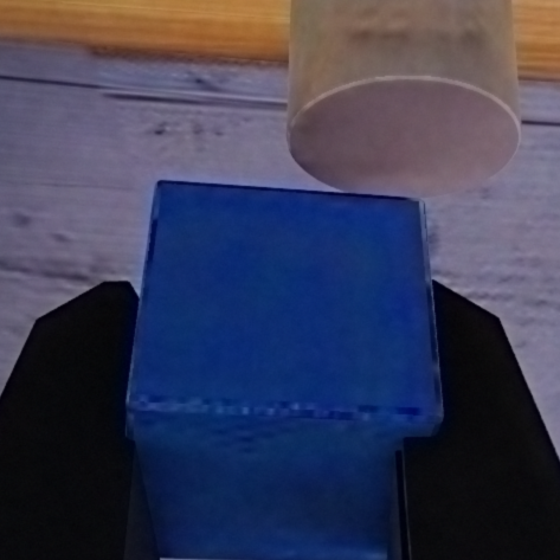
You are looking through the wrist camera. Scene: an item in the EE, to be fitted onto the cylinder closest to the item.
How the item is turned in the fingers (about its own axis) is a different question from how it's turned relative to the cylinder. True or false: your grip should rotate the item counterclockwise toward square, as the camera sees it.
True
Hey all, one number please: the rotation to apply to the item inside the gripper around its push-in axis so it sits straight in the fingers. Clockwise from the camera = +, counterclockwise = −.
-7°
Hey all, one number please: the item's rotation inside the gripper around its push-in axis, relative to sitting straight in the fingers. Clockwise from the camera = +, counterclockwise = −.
7°
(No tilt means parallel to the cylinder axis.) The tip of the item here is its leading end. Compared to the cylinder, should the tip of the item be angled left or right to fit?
Right.
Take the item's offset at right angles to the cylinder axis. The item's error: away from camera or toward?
Toward the camera.
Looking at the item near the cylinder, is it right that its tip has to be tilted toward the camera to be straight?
Yes
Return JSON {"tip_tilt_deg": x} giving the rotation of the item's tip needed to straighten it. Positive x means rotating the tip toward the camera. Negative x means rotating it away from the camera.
{"tip_tilt_deg": 14}
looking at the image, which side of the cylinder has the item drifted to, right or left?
left
